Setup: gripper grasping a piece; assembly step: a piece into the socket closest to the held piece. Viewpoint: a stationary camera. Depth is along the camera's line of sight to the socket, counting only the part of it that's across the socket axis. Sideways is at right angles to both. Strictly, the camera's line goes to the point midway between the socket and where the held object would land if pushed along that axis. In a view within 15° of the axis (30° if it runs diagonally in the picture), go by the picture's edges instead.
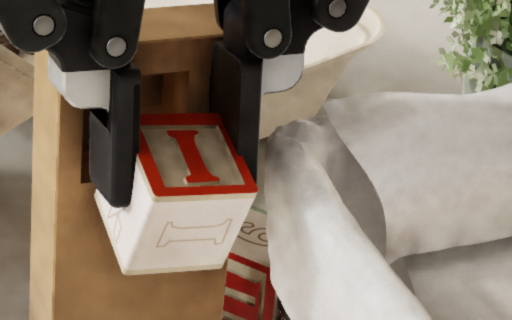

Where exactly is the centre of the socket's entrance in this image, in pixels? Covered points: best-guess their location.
[134, 127]
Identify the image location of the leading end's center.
[156, 153]
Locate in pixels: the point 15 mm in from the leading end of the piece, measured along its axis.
[173, 193]
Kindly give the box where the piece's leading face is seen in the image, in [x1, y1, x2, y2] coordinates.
[92, 112, 222, 193]
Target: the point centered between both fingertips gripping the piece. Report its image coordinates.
[173, 189]
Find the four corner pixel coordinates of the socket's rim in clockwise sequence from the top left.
[84, 80], [189, 70], [181, 170], [80, 183]
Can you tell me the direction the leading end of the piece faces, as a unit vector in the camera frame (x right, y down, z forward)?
[-0.34, -0.71, 0.61]
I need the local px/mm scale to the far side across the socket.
3.0
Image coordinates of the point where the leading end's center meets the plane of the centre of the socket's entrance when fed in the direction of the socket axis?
[148, 142]
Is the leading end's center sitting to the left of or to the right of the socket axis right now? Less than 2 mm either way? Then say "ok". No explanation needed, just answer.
ok
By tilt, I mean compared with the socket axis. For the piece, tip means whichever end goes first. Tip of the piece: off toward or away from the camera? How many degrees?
Toward, 13.9°
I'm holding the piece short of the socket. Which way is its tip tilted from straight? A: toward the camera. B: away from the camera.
A
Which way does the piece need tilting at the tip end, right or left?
Left
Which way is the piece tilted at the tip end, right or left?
Right
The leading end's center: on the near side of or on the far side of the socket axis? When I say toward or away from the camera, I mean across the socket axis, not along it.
Far side
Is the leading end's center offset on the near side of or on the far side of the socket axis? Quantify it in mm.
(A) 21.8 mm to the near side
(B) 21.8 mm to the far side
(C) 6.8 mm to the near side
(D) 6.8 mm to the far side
D
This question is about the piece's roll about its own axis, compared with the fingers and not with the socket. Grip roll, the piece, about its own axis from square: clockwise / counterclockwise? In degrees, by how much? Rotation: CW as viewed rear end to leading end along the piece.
6.9° clockwise
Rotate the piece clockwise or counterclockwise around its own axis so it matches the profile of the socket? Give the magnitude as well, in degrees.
6.4° counterclockwise
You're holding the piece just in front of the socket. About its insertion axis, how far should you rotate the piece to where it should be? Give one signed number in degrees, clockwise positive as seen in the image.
-6.4°
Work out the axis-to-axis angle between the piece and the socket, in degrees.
18.4
